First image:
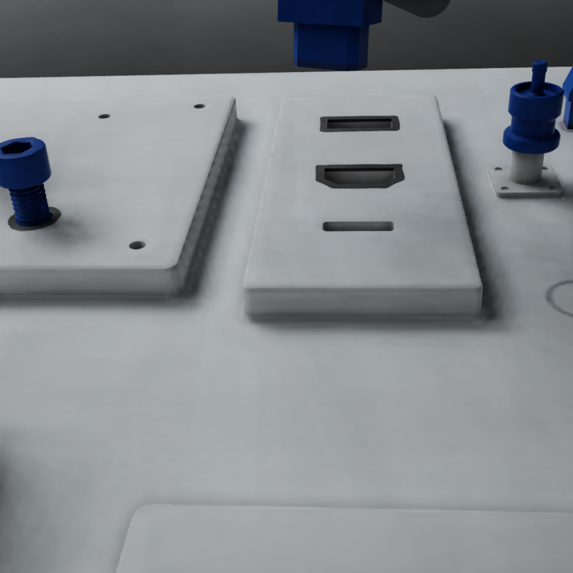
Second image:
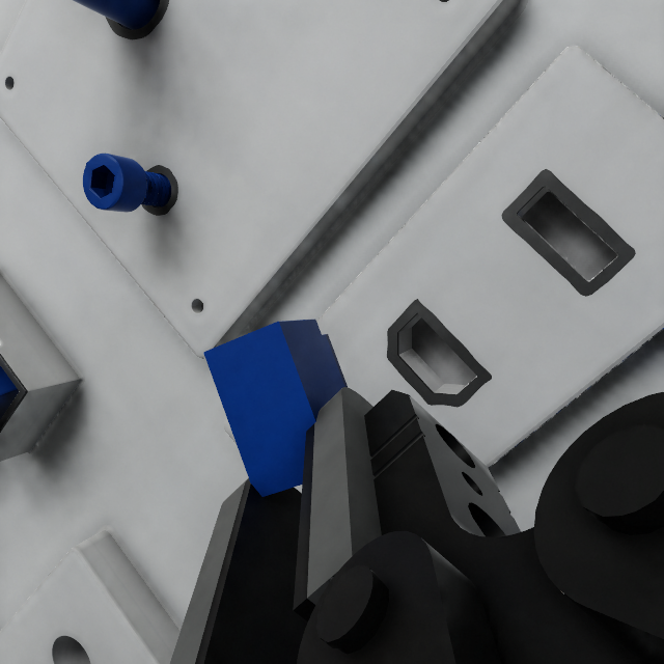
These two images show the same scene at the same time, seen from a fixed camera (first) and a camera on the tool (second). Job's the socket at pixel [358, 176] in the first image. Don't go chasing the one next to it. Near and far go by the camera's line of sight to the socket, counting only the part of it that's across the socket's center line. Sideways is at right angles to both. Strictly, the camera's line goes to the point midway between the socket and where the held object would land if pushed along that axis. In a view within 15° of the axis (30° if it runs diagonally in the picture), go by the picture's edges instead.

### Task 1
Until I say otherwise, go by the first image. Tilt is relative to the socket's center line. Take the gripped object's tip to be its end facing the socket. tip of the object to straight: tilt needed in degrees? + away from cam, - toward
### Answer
+9°

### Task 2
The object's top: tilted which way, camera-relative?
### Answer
Away from the camera.

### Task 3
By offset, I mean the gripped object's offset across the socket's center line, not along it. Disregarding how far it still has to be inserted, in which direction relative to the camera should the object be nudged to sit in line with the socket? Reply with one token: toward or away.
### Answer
away

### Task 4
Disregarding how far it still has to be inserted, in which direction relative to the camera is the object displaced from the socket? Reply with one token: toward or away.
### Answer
toward

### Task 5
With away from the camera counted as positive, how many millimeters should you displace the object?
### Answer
7 mm

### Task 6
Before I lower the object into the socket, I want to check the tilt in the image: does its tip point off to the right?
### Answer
No

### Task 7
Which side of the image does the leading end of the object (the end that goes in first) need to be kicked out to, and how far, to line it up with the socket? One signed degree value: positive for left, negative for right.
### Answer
-3°

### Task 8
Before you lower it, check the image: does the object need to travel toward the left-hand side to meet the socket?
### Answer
No
